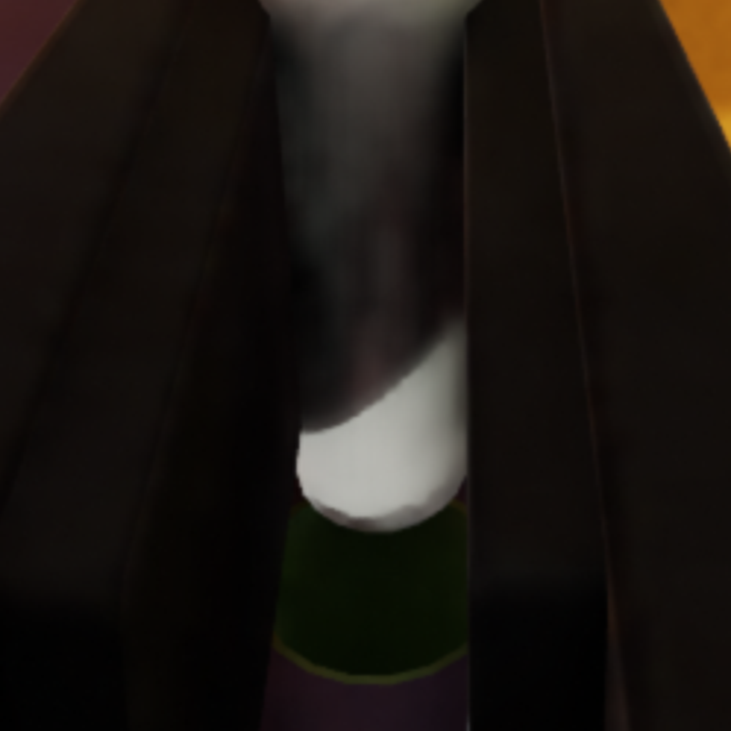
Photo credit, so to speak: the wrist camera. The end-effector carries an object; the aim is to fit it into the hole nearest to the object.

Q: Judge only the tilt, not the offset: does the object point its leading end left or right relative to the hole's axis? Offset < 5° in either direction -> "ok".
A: ok
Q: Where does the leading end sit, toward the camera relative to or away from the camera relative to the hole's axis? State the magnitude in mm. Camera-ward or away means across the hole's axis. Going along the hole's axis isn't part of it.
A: away, 3 mm
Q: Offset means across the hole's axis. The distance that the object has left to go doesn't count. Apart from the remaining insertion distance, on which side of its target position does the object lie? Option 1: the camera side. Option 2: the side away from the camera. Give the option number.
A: 2
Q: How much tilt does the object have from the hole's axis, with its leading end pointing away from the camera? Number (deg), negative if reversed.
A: 1
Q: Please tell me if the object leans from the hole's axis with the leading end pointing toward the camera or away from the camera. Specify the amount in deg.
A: away, 1°
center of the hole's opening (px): [377, 575]
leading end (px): [382, 483]
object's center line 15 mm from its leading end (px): [378, 247]
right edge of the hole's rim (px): [496, 571]
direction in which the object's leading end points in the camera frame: [-0.03, 0.85, 0.53]
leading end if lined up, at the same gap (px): [376, 537]
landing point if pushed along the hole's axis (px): [382, 521]
